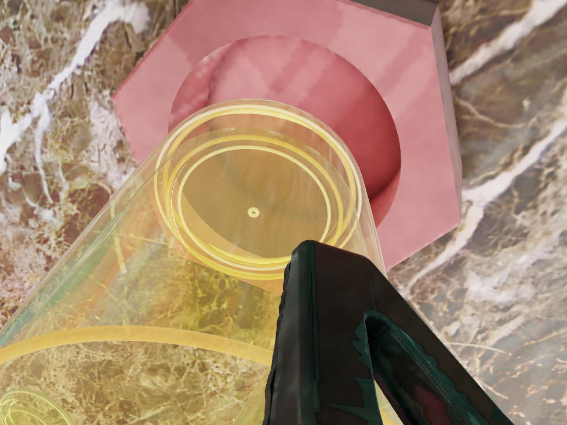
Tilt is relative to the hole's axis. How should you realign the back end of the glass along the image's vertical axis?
Tilt it up
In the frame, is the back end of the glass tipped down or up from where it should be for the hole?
down
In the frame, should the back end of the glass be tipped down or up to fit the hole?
up
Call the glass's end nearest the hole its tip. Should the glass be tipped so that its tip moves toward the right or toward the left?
Its tip should move toward the right.
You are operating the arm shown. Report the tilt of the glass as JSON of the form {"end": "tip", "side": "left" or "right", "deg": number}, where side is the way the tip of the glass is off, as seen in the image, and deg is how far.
{"end": "tip", "side": "left", "deg": 10}
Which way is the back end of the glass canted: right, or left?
It's canted right.
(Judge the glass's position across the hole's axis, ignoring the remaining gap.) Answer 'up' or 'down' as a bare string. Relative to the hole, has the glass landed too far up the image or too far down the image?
down
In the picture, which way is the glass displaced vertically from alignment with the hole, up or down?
Down
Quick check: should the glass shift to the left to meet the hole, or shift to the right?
It should shift to the right.
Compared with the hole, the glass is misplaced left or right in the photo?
Left
